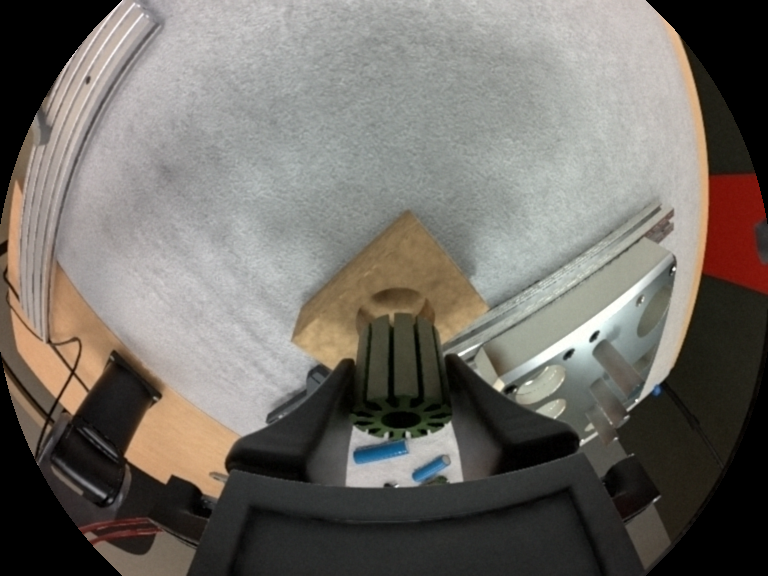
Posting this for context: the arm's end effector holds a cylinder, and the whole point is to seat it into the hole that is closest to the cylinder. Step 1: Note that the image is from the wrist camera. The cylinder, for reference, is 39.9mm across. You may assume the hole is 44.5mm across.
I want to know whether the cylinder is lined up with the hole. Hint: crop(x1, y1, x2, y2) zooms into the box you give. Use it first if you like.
crop(240, 210, 480, 450)
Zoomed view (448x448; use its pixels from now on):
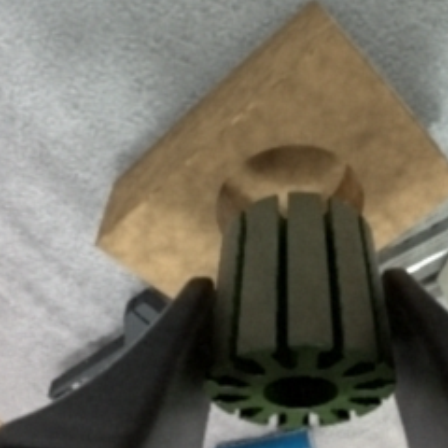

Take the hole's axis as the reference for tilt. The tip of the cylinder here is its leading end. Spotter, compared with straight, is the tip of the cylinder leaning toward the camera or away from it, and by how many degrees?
Toward the camera, 5°

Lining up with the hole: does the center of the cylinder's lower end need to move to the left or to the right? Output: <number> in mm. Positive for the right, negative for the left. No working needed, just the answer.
0

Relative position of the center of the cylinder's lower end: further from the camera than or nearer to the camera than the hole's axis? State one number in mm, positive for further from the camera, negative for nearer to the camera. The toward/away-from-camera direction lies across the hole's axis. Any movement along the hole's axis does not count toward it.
-2

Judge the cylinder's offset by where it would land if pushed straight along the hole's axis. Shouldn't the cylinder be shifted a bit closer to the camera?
No
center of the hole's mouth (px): x=291, y=210
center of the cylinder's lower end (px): x=297, y=248
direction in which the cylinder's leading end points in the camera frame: [0.02, -0.57, 0.82]
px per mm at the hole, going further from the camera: 2.7
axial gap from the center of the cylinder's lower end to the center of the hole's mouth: 19 mm
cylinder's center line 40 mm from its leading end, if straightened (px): x=322, y=372
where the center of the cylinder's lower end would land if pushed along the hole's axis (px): x=289, y=205
